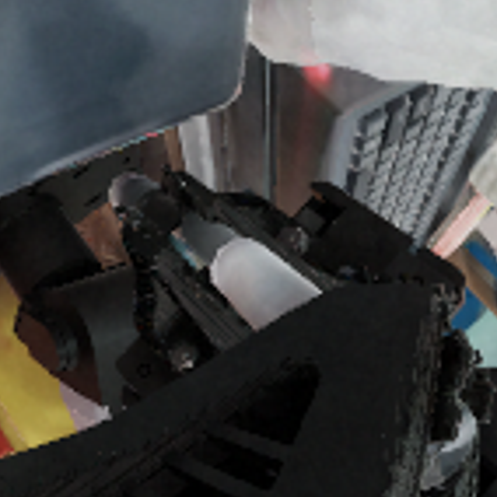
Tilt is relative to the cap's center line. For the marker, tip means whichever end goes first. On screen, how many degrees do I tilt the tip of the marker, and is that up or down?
3°, down
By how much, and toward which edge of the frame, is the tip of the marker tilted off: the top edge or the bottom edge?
3° toward the top edge
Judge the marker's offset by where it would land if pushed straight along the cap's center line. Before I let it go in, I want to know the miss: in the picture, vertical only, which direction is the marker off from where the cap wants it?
Down
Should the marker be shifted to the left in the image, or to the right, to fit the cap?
It should be shifted to the left.
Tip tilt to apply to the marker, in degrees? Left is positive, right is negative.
+3°
